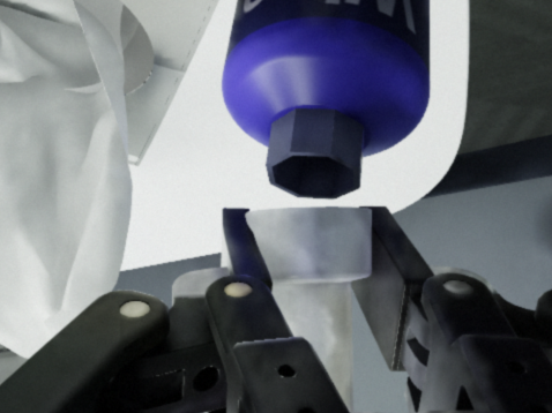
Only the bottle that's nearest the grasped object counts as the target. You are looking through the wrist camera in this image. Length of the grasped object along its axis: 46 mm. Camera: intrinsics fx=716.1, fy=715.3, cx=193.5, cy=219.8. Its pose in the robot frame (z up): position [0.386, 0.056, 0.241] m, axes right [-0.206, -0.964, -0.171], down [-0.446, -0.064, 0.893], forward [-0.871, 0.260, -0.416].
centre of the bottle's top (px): (313, 176)
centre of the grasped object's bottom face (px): (307, 211)
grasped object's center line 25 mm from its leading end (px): (310, 320)
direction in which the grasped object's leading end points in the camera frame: [-0.02, -1.00, 0.05]
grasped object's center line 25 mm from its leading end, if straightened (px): (295, 314)
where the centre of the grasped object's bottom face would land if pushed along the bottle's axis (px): (311, 175)
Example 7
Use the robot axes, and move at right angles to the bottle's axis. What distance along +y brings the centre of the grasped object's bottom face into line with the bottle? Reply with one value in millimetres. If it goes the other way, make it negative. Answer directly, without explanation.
0
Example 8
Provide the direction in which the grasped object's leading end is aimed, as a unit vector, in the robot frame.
[0.40, 0.10, -0.91]
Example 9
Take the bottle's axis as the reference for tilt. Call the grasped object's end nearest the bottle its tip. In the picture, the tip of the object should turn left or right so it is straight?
right
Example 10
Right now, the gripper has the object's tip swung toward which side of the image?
Left
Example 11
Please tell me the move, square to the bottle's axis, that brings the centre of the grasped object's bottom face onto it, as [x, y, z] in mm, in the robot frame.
[-0.5, -0.3, 0.0]
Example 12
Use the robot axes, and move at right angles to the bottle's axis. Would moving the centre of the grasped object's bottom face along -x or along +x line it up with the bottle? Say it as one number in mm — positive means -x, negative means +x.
1
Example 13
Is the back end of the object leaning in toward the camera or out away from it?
away
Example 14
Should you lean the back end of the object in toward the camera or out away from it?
toward
